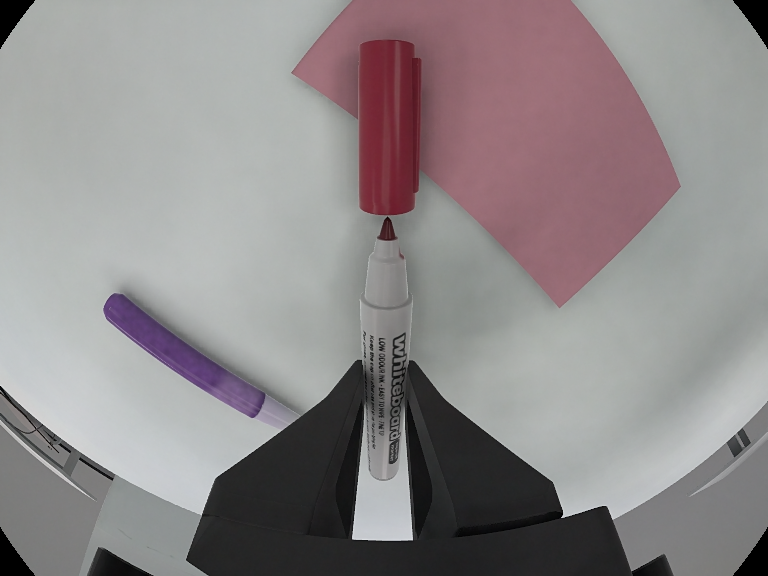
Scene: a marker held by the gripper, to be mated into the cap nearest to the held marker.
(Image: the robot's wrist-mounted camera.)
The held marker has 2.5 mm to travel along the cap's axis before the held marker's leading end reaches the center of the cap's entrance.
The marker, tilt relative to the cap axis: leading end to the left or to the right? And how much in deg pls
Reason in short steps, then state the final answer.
Leading end at x=387, y=216
50 mm back along its center line: x=385, y=358
If it were straight, that would be at x=387, y=348
The difference has a component of 1.9 px to the left
At about 2.8 px/mm, that's 1.9 / 2.8 = 0.7 mm
Its tail end leans asin(0.7 / 50) = 1° that way, so its leading end points to the right
Answer: right, 1 degree

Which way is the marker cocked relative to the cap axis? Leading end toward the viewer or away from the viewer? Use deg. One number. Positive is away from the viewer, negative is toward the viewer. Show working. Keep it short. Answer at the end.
Leading end at x=387, y=216
50 mm back along its center line: x=385, y=358
If it were straight, that would be at x=387, y=348
The difference has a component of 11.4 px toward the viewer
At about 2.0 px/mm, that's 11.4 / 2.0 = 5.7 mm
Its tail end leans asin(5.7 / 50) = 7° that way, so its leading end points away from the viewer
Answer: 7

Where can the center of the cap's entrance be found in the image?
x=387, y=206

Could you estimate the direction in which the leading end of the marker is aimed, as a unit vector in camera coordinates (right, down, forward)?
[0.01, -0.89, -0.46]

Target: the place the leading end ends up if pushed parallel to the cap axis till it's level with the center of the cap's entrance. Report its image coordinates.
x=387, y=207

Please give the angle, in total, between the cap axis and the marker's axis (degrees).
7 degrees
